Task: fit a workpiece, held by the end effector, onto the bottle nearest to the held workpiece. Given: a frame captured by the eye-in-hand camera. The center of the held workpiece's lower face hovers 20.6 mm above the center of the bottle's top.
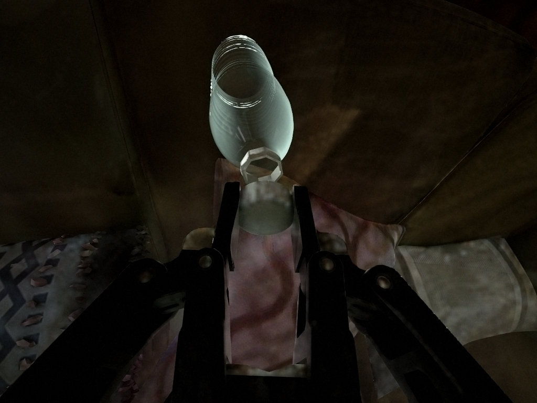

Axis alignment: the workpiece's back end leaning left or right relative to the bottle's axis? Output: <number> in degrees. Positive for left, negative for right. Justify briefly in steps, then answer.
Leading end at (264, 201)
10 mm back along its center line: (264, 216)
If it were straight, that would be at (267, 216)
The difference has a component of 2.7 px left
At about 2.04 px/mm, that's 2.7 / 2.04 = 1.3 mm
Its back end leans asin(1.3 / 10) = 7° that way, so its leading end points right
So: +7
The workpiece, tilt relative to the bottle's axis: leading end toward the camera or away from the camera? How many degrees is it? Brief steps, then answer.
Leading end at (264, 201)
10 mm back along its center line: (264, 216)
If it were straight, that would be at (267, 216)
The difference has a component of 0.3 px toward the camera
At about 1.28 px/mm, that's 0.3 / 1.28 = 0.2 mm
Its back end leans asin(0.2 / 10) = 1° that way, so its leading end points away from the camera
So: 1 deg away
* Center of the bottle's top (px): (262, 173)
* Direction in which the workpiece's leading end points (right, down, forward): [-0.01, -0.73, 0.69]
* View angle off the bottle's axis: 40 deg
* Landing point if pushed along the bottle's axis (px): (260, 176)
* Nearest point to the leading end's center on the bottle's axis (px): (267, 198)
